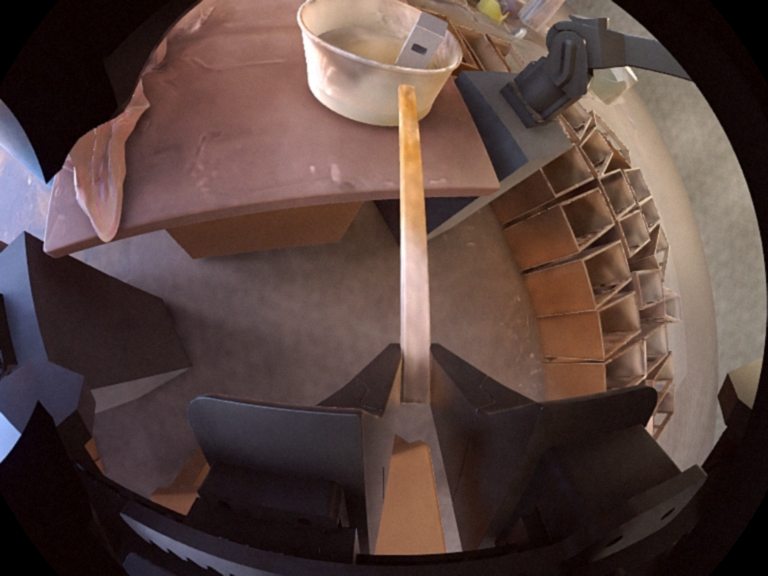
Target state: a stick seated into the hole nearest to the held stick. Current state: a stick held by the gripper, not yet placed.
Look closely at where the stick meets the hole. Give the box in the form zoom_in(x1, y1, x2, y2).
zoom_in(360, 10, 470, 120)
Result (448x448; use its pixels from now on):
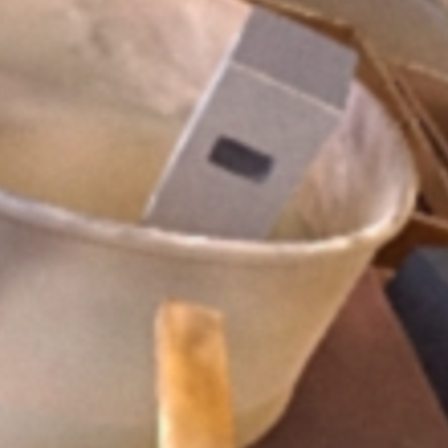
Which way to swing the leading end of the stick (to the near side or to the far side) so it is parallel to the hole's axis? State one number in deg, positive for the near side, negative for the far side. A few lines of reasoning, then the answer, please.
Leading end at [189, 314]
30 mm back along its center line: [195, 414]
If it were straight, that would be at [152, 426]
The difference has a component of 20.9 px to the near side
At about 4.93 px/mm, that's 20.9 / 4.93 = 4.2 mm
Its back end leans asin(4.2 / 30) = 8° that way, so its leading end points to the far side
=> +8
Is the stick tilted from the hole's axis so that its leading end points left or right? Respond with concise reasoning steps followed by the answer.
Leading end at [189, 314]
30 mm back along its center line: [195, 414]
If it were straight, that would be at [152, 426]
The difference has a component of 37.2 px right
At about 6.94 px/mm, that's 37.2 / 6.94 = 5.4 mm
Its back end leans asin(5.4 / 30) = 10° that way, so its leading end points left
=> left
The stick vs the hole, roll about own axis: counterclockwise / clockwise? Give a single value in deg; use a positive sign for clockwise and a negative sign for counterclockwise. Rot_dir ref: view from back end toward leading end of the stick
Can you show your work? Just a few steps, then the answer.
Across its leading end, its midline runs from [159, 306] to [219, 323]
Matched to the hole, that would run from [160, 304] to [218, 325]
So it's rolled about 4° counterclockwise
=> -4
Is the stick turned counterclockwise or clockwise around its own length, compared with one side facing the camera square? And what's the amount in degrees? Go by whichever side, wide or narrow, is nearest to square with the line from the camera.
23 degrees clockwise
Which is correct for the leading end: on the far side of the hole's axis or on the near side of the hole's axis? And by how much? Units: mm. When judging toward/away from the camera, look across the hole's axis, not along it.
0.0 mm
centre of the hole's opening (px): [242, 160]
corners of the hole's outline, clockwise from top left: [219, 133], [279, 160], [263, 186], [205, 160]
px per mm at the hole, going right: 5.3
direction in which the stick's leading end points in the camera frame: [0.02, -0.93, 0.37]
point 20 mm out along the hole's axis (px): [225, 206]
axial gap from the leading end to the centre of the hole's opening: 57.7 mm
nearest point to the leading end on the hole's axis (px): [188, 314]
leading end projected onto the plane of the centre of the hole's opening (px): [243, 160]
